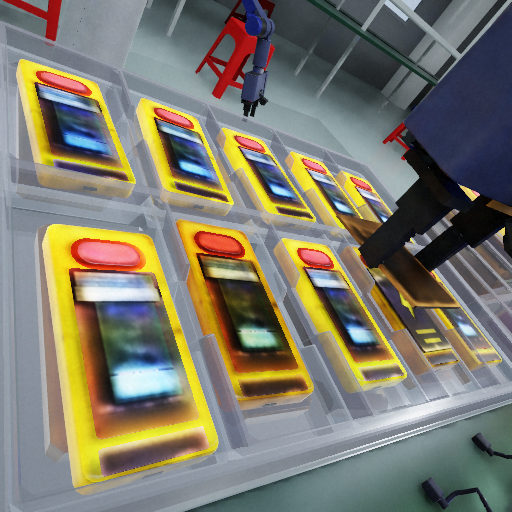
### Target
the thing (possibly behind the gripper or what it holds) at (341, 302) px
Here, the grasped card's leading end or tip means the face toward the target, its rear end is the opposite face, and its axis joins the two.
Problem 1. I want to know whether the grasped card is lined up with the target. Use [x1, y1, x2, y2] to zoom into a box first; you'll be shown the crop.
[200, 130, 490, 420]
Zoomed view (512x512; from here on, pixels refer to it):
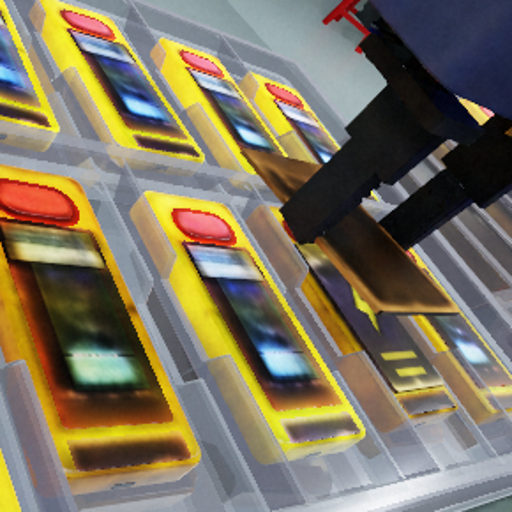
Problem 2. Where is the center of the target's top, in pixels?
[250, 304]
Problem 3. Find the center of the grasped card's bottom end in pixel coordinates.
[344, 230]
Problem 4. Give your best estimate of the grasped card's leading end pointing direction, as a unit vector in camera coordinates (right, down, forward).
[-0.46, 0.73, 0.50]
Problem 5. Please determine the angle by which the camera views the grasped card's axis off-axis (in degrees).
70°
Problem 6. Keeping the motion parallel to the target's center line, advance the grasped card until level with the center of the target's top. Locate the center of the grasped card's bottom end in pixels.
[255, 312]
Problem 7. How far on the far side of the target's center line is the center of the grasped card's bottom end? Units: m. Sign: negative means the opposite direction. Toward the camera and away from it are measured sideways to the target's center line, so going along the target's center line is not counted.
-0.0014
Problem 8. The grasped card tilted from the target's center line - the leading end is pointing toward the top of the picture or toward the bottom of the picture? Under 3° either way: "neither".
down
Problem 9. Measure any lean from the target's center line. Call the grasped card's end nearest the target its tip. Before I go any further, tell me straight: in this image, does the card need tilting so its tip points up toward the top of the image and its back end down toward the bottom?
Yes
